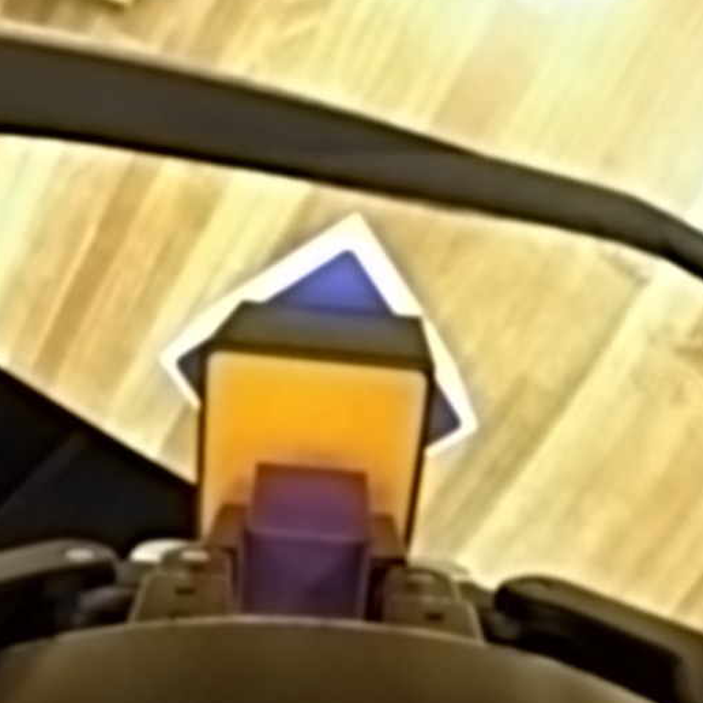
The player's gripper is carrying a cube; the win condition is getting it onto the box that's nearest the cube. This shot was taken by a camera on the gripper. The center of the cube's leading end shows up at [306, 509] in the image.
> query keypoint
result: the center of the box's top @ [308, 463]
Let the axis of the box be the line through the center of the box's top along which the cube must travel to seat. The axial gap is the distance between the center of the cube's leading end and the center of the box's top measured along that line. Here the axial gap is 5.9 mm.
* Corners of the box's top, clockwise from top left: [199, 340], [439, 363], [407, 573], [192, 548]
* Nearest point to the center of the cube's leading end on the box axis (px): [306, 473]
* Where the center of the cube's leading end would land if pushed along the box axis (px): [308, 498]
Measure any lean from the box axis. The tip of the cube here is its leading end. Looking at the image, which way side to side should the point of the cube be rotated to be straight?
Right
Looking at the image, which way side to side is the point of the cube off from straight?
Left
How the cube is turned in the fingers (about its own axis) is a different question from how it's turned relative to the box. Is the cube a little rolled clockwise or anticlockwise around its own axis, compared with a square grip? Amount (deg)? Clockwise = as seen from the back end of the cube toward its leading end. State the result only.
Clockwise, 2°
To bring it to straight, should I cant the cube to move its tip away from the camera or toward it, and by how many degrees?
Tip away from the camera, 9°
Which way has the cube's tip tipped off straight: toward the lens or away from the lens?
Toward the lens, by 9°.
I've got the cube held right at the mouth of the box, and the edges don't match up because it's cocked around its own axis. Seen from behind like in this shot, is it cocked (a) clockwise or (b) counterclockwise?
a
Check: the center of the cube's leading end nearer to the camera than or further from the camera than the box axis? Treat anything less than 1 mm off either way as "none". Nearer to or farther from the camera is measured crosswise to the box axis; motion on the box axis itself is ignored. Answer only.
Further
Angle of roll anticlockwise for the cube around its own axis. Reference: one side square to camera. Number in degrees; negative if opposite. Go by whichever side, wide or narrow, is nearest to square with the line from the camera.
-4
